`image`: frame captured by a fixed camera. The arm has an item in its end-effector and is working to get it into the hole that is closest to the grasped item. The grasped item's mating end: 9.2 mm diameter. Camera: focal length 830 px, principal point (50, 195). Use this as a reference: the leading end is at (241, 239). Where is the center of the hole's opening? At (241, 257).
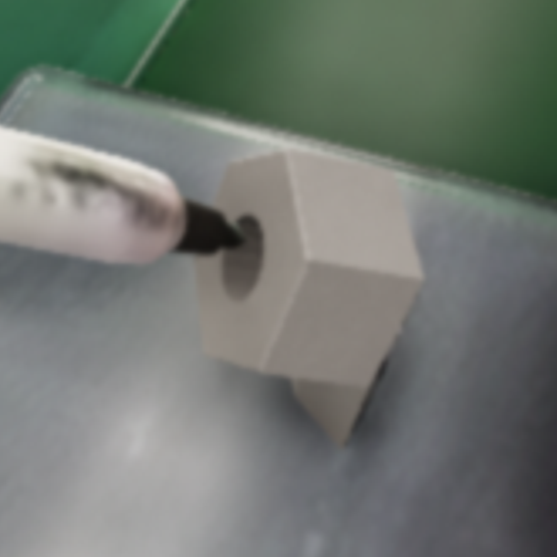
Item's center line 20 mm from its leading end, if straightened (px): (131, 220)

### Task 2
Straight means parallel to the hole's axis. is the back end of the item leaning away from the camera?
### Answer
no

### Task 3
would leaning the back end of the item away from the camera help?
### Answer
yes
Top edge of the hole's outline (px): (249, 213)
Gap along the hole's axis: 0.6 mm

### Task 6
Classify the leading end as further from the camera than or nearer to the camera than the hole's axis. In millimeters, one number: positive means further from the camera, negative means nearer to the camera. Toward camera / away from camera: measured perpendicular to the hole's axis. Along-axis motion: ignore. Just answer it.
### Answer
-0.1
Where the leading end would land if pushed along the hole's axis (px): (244, 239)
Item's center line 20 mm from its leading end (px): (145, 217)
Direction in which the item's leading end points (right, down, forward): [0.88, 0.20, 0.44]

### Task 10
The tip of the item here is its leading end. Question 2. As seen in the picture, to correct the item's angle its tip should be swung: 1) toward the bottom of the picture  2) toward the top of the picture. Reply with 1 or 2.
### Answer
2
